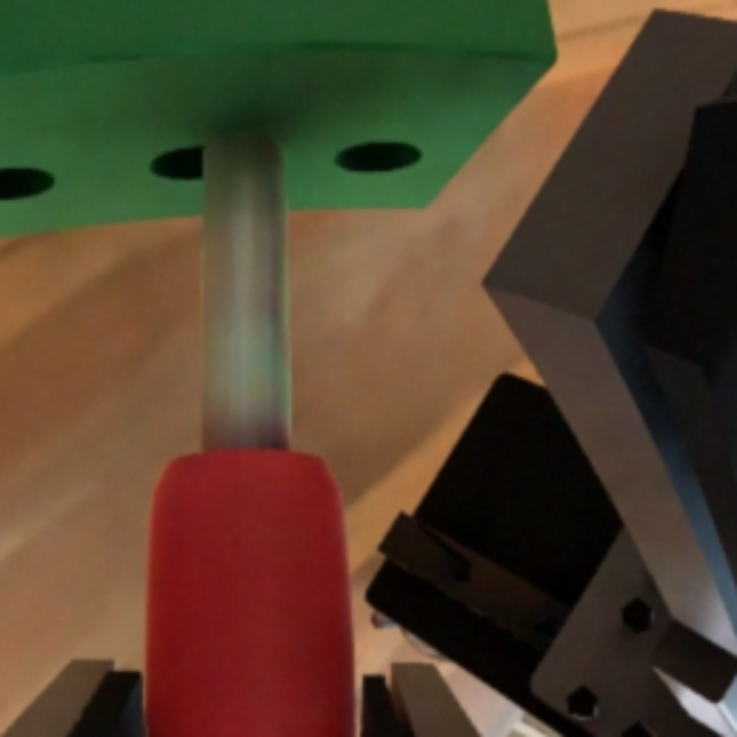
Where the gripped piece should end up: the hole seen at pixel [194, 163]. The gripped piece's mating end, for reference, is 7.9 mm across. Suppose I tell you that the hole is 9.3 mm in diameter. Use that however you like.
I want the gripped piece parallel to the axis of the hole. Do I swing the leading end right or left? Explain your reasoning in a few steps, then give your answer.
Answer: Leading end at [244, 151]
50 mm back along its center line: [249, 689]
If it were straight, that would be at [286, 672]
The difference has a component of 38.3 px left
At about 11.22 px/mm, that's 38.3 / 11.22 = 3.4 mm
Its back end leans asin(3.4 / 50) = 4° that way, so its leading end points right
Answer: left
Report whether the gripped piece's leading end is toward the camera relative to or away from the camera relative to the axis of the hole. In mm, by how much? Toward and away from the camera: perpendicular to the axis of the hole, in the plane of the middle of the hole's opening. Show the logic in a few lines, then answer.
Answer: Leading end at [244, 151], hole at [194, 163]
Gap along the axis ≈ 1.9 mm
Pushed straight in, it lands at [243, 133]
Its miss has a component of 26.1 px toward the camera
Scale that way ≈ 3.68 px/mm
Offset = 26.1 / 3.68 = 7.1 mm
Answer: toward, 7.1 mm
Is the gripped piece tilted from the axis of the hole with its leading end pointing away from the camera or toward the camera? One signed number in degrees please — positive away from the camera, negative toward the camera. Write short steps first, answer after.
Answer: If it were straight, the gripped piece would be seen about 68° from end-on
It's seen about 58° from end-on
Its back end leans 68 - 58 = 10° toward the camera, so its leading end points away from the camera
Answer: 10
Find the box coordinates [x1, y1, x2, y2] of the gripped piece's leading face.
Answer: [203, 129, 286, 171]
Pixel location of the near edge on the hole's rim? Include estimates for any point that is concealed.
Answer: [192, 147]
